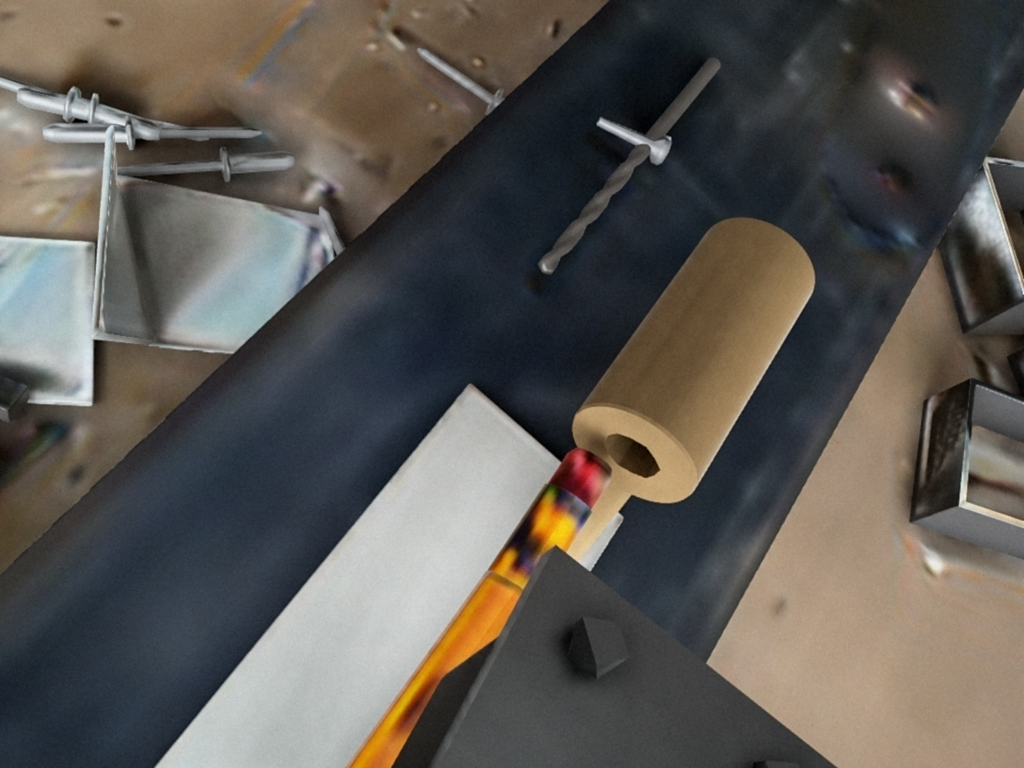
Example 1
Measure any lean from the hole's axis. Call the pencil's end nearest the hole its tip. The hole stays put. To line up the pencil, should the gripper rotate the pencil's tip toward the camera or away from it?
Rotate the tip 13° away from the camera.
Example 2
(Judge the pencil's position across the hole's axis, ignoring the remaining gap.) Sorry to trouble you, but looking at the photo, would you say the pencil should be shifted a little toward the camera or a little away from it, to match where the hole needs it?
toward
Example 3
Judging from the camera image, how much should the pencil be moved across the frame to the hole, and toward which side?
4.2 mm toward the right
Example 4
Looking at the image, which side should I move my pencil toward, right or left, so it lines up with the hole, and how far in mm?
Right, 4.2 mm
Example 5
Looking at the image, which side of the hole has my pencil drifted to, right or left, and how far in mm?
Left, 4.2 mm
